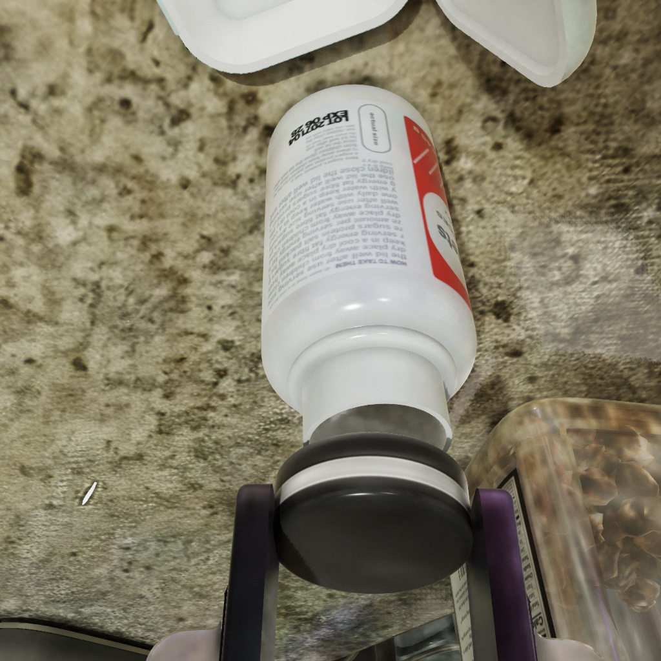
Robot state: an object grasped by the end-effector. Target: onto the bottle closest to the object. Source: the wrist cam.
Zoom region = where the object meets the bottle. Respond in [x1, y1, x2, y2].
[180, 270, 490, 580]
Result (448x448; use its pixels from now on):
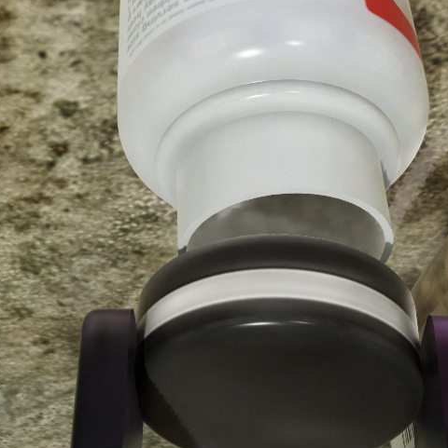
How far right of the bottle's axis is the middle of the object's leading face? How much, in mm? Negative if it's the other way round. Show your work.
Leading end at [275, 314], bottle at [285, 251]
Gap along the axis ≈ 8.1 mm
Pushed straight on, it lands at [271, 266]
Its miss has a component of 15.1 px left
Scale that way ≈ 6.75 px/mm
Offset = 15.1 / 6.75 = 2.2 mm
=> -2.2
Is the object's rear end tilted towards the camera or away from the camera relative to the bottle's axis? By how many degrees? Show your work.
If it were straight, the object would be seen about 61° from end-on
It's seen about 57° from end-on
Its rear end leans 61 - 57 = 4° towards the camera, so its leading end points away from the camera
=> Towards, 4°
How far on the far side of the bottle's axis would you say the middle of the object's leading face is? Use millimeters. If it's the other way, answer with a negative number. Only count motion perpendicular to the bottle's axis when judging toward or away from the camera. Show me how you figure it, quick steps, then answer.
Leading end at [275, 314], bottle at [285, 251]
Gap along the axis ≈ 8.1 mm
Pushed straight on, it lands at [271, 266]
Its miss has a component of 14.0 px away from the camera
Scale that way ≈ 3.6 px/mm
Offset = 14.0 / 3.6 = 3.9 mm
=> +3.9
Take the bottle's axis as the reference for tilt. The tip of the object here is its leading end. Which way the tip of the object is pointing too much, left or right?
It points too much to the right.
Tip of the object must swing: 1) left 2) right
1
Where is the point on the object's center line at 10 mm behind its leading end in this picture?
[275, 377]
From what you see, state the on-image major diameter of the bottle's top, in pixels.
215 px
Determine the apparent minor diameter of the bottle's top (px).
116 px
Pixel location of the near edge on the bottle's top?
[280, 188]
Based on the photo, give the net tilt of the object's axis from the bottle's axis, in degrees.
5°
